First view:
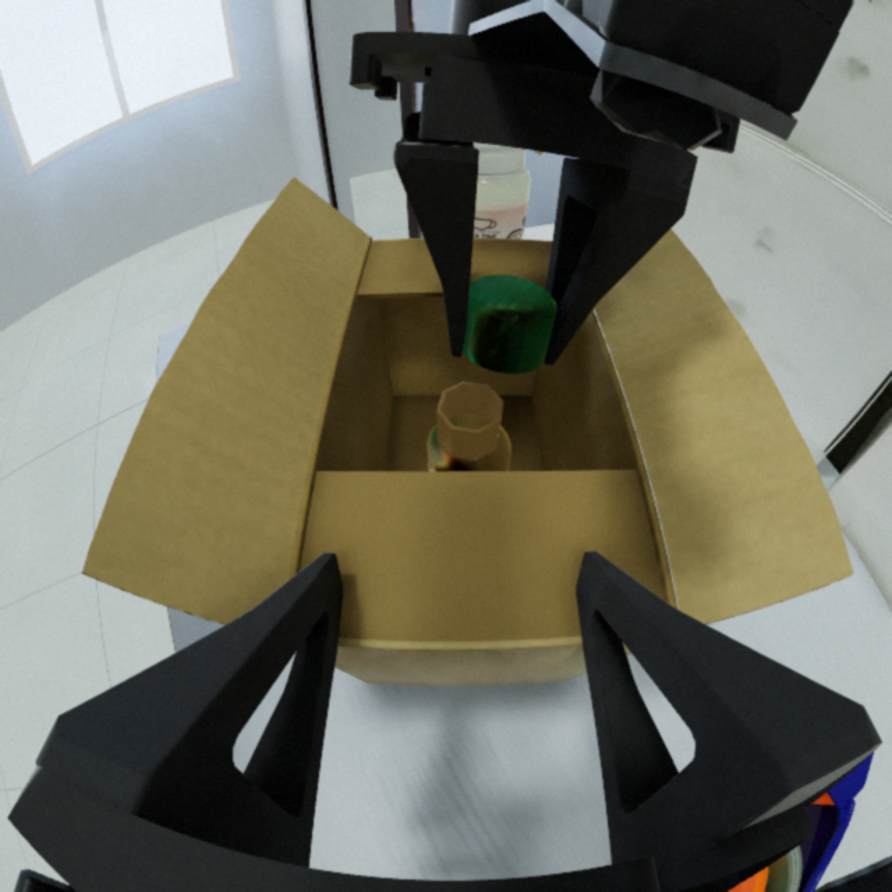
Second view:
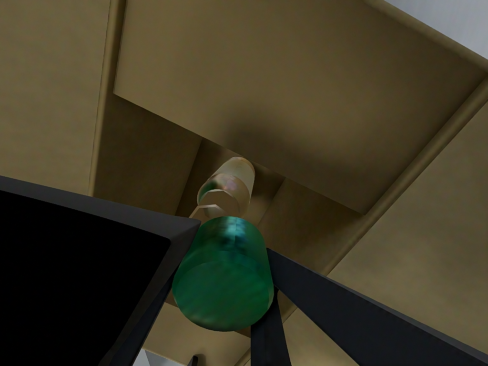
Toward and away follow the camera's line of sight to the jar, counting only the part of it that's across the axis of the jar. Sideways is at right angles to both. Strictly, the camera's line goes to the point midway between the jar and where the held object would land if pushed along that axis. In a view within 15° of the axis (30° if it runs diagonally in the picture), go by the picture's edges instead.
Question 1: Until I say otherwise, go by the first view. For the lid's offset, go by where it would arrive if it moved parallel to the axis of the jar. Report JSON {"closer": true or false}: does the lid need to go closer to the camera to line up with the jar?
{"closer": true}
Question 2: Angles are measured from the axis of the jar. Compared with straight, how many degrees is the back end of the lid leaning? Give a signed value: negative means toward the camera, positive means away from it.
+7°
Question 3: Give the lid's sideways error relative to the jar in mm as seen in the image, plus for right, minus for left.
+10 mm
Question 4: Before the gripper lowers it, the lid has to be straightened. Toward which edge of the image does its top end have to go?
Left
